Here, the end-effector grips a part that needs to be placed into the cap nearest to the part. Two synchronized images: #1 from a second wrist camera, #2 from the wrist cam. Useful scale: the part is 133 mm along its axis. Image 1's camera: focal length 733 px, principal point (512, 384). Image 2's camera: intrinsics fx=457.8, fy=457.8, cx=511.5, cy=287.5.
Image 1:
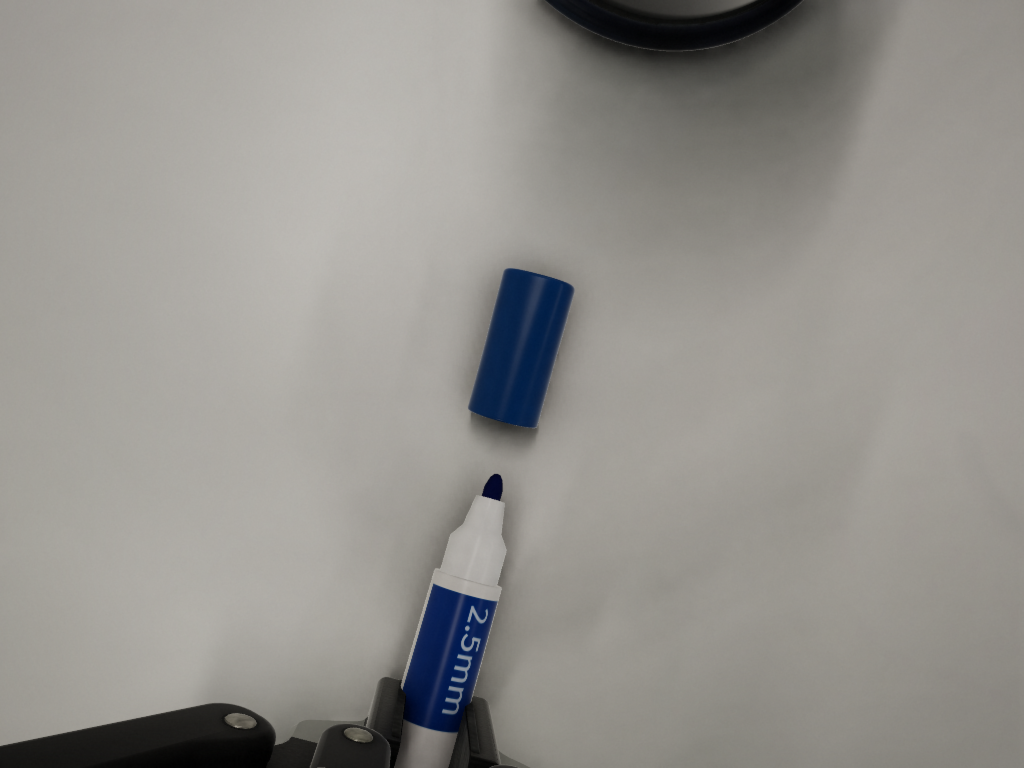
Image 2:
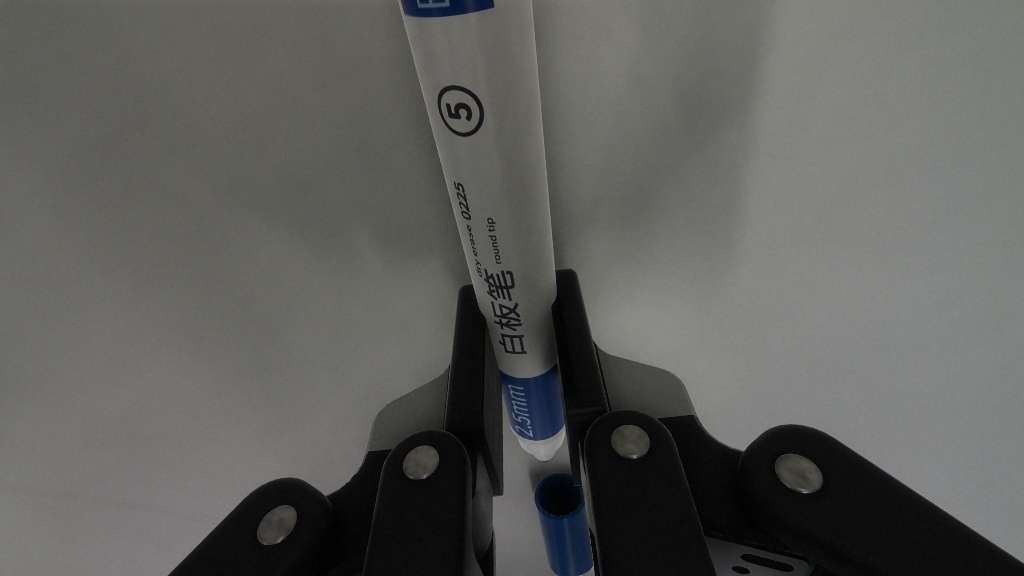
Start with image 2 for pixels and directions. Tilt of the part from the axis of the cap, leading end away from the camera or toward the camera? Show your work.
If it were straight, the part would be seen about 39° from end-on
It's seen about 25° from end-on
Its rear end leans 39 - 25 = 14° toward the camera, so its leading end points away from the camera
Answer: Away
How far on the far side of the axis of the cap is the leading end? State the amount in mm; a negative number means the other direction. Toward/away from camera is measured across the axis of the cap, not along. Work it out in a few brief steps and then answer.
Image 2: leading end at (545, 458), cap at (559, 494)
Image 1: leading end at (497, 473), cap at (502, 418)
Let g be the gap along the axis, d the offset away from image 2's camera, and s the offset to the right in image 2
s ≈ -2.4 mm
In image 2 it looks 10.4 mm out along the axis: 0.58 g + 0.82 d + 0.01 s = 10.4
In image 1 it looks 12.5 mm out along the axis: 1.0 g - 0.1 d = 12.5
Solving: g = 12.9 mm, d = 3.6 mm
Answer: 3.6
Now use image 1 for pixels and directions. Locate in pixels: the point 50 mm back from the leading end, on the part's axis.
(434, 697)
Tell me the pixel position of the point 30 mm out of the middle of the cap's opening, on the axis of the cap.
(467, 546)
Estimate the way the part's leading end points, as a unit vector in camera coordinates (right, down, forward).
[0.27, -0.94, 0.20]
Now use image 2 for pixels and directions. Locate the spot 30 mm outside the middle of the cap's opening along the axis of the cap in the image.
(547, 427)
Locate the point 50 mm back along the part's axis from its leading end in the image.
(528, 360)
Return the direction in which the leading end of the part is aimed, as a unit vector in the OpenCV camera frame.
[0.13, 0.71, 0.69]
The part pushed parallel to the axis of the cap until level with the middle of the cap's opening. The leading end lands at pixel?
(550, 485)
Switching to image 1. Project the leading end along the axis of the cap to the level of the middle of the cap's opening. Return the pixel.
(512, 419)
